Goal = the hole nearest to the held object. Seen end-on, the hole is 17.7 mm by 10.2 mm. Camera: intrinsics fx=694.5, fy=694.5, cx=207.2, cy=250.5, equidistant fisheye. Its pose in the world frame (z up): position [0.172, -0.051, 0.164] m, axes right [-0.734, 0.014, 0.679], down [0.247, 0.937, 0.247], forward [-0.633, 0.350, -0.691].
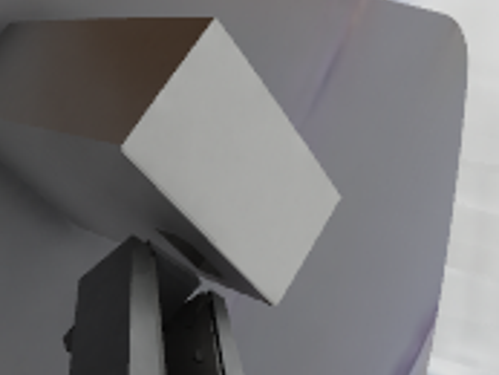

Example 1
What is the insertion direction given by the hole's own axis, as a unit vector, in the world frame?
[-0.73, -0.69, 0.00]
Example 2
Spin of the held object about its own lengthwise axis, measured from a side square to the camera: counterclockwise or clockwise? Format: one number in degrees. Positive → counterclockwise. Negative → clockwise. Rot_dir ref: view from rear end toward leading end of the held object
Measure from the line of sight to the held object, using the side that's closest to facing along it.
-35
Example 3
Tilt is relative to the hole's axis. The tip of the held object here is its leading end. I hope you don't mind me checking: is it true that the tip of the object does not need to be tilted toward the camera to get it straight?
Yes
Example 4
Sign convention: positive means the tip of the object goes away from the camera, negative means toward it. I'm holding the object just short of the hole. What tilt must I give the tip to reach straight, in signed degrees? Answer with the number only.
21
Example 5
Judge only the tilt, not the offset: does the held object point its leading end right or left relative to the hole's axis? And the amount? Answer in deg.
9° right
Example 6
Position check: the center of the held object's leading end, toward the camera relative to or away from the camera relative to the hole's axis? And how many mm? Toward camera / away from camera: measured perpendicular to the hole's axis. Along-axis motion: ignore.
Can't tell exactly from this view: somewhere between 13.0 mm toward and 0.0 mm. I'd look again from closer, or from another side.
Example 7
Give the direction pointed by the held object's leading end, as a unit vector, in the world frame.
[-0.58, -0.73, 0.37]
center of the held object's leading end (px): (176, 263)
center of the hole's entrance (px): (192, 255)
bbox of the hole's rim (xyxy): [154, 228, 224, 278]
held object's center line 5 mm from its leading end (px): (160, 281)
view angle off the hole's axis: 78°
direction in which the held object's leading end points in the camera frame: [0.66, -0.74, -0.14]
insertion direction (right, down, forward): [0.52, -0.82, 0.22]
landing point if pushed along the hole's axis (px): (186, 249)
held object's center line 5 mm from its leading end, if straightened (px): (163, 284)
